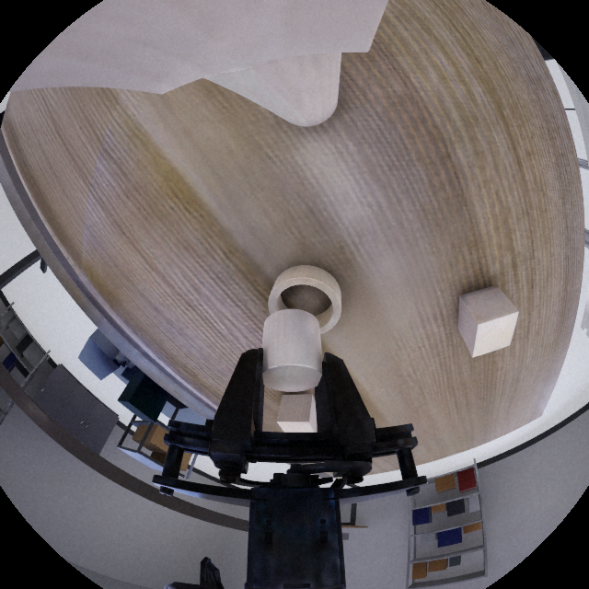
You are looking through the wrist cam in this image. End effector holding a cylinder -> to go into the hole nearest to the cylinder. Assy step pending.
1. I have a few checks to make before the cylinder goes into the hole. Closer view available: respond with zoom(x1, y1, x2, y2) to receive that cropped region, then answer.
zoom(210, 270, 370, 430)
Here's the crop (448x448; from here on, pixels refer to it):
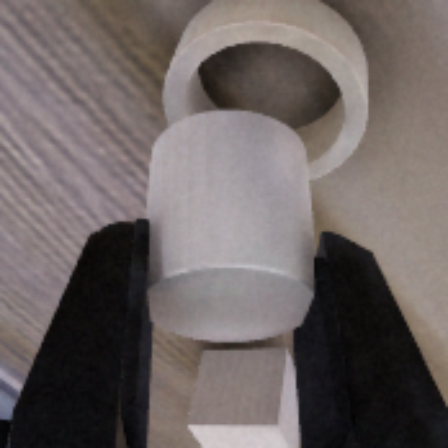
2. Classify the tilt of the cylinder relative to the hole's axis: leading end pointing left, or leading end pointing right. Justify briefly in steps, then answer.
Leading end at (229, 161)
30 mm back along its center line: (229, 305)
If it were straight, that would be at (199, 285)
The difference has a component of 33.0 px right
At about 6.28 px/mm, that's 33.0 / 6.28 = 5.3 mm
Its tail end leans asin(5.3 / 30) = 10° that way, so its leading end points left
=> Left
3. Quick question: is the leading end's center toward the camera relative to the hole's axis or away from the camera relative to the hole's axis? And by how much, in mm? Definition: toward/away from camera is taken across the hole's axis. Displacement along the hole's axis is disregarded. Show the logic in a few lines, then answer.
Leading end at (229, 161), hole at (263, 112)
Gap along the axis ≈ 13.2 mm
Pushed straight in, it lands at (238, 118)
Its miss has a component of 10.6 px away from the camera
Scale that way ≈ 3.87 px/mm
Offset = 10.6 / 3.87 = 2.7 mm
=> Away, 2.7 mm
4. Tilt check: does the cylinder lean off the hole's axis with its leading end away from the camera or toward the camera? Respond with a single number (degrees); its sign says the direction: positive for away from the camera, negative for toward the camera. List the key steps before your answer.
If it were straight, the cylinder would be seen about 43° from end-on
It's seen about 52° from end-on
Its tail end leans 52 - 43 = 9° away from the camera, so its leading end points toward the camera
=> -9
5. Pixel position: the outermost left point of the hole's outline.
(183, 95)
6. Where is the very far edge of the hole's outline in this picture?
(250, 171)
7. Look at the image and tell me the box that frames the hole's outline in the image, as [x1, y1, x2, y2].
[184, 43, 345, 173]
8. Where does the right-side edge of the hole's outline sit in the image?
(343, 129)
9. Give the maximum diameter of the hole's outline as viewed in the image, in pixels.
162 px
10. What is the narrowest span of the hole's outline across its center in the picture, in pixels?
128 px
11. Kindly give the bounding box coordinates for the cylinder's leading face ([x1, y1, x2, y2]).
[152, 108, 306, 204]
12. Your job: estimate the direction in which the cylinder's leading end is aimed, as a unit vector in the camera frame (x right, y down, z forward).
[-0.01, -0.70, 0.72]
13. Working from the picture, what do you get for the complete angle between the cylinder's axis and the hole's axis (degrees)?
14 degrees
